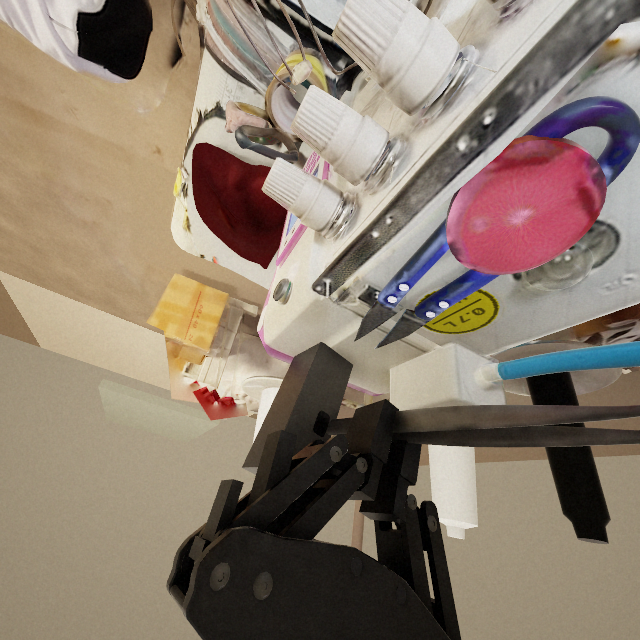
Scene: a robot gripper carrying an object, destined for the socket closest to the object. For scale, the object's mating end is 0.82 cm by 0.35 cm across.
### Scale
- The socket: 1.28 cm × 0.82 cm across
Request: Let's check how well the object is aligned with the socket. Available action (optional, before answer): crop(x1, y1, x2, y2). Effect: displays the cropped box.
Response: crop(290, 390, 390, 490)
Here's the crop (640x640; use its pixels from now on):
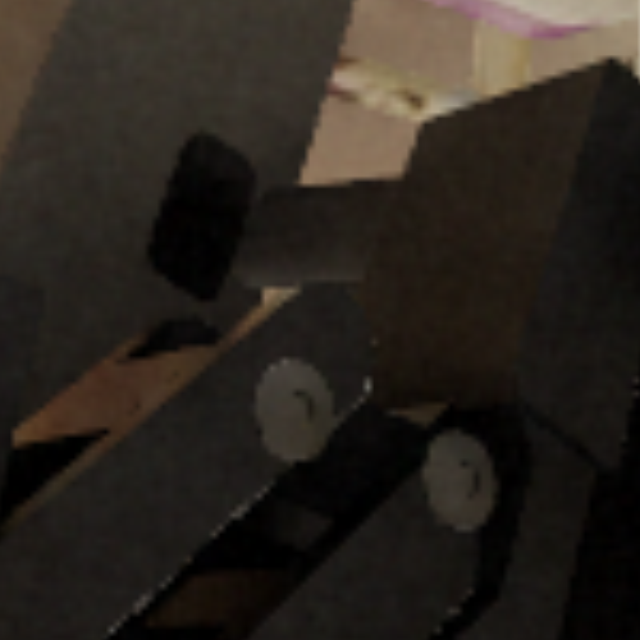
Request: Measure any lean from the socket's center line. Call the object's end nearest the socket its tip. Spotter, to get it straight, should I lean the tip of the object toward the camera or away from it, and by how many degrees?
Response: Toward the camera, 9°
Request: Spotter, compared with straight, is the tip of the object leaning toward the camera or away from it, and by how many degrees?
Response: Away from the camera, 9°
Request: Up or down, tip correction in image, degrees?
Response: Down 4°
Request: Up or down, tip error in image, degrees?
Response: Up 4°
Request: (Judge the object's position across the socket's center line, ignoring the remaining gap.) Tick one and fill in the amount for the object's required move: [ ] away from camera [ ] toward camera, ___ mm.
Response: Toward camera, 1.6 mm
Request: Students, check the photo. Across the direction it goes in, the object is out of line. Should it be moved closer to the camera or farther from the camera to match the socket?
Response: Closer
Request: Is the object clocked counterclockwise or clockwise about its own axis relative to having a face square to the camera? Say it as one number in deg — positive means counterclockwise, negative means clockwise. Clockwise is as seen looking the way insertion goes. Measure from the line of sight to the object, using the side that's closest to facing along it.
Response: -29
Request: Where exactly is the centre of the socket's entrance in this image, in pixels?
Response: [203, 214]
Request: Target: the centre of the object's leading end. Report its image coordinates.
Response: [258, 237]
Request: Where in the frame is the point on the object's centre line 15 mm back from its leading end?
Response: [352, 236]
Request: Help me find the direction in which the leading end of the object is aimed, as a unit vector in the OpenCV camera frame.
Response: [-0.45, 0.31, 0.84]
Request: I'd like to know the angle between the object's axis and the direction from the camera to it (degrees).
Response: 28 degrees
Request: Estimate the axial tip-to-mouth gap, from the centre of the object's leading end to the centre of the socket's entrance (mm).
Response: 4.7 mm
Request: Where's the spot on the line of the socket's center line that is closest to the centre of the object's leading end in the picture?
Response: [236, 207]
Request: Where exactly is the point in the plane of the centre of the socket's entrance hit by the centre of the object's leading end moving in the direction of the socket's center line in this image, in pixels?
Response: [225, 243]
